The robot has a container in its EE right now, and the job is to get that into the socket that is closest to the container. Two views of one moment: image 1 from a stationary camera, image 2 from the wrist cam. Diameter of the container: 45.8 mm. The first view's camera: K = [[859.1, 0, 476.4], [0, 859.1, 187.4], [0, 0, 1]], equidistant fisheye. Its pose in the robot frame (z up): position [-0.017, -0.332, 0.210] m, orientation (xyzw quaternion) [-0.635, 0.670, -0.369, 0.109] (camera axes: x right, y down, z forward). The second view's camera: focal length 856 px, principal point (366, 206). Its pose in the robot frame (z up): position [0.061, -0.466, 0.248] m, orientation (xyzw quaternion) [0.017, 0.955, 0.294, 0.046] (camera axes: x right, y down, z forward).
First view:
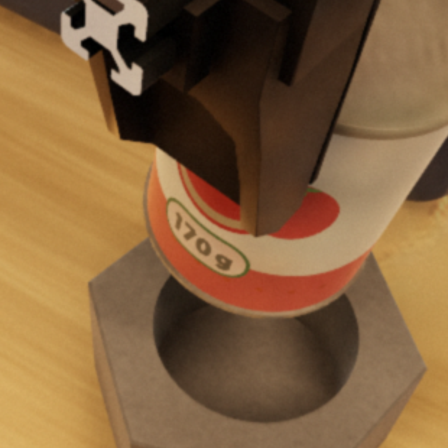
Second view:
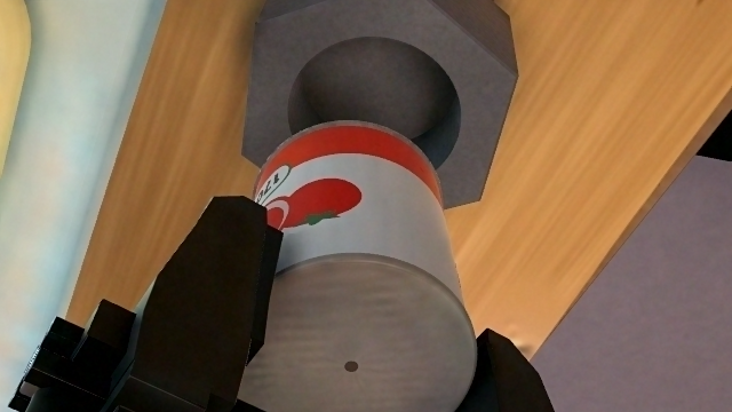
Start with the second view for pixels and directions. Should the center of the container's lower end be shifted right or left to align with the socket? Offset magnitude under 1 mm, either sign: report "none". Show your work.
Leading end at (347, 206), socket at (373, 118)
Gap along the axis ≈ 37.0 mm
Pushed straight in, it lands at (360, 131)
Its miss has a component of 10.9 px left
Scale that way ≈ 3.64 px/mm
Offset = 10.9 / 3.64 = 3.0 mm
So: Right

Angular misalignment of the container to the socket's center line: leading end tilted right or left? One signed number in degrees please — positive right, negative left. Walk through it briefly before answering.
Leading end at (347, 206)
50 mm back along its center line: (351, 336)
If it were straight, that would be at (322, 353)
The difference has a component of 25.1 px right
At about 5.24 px/mm, that's 25.1 / 5.24 = 4.8 mm
Its rear end leans asin(4.8 / 50) = 6° that way, so its leading end points left
So: -6

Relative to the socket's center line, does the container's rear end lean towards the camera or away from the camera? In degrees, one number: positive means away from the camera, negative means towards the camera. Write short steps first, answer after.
If it were straight, the container would be seen about 35° from end-on
It's seen about 29° from end-on
Its rear end leans 35 - 29 = 6° towards the camera, so its leading end points away from the camera
So: -6

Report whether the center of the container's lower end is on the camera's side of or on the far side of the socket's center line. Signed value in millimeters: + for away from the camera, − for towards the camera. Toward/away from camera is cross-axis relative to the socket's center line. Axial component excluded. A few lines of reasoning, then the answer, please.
The second view: leading end at (347, 206), socket at (373, 118)
The first view: leading end at (259, 211), socket at (257, 326)
Let g be the gap along the axis, d the offset away from the second view's camera, and s the offset to the right in the second view
s ≈ -3.0 mm
In the second view it looks 21.9 mm out along the axis: 0.48 g + 0.88 d + 0.01 s = 21.9
In the first view it looks -4.8 mm across the axis (right is positive): -1.0 d + 0.03 s = -4.8
Solving: g = 37.1 mm, d = 4.7 mm
So: +4.7
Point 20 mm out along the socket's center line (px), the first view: (268, 278)
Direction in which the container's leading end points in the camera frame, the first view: [-0.41, 0.53, 0.74]
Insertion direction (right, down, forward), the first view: [-0.32, 0.63, 0.70]
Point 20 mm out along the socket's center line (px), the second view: (368, 155)
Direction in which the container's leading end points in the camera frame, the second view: [-0.03, -0.49, 0.87]
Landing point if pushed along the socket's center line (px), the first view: (239, 311)
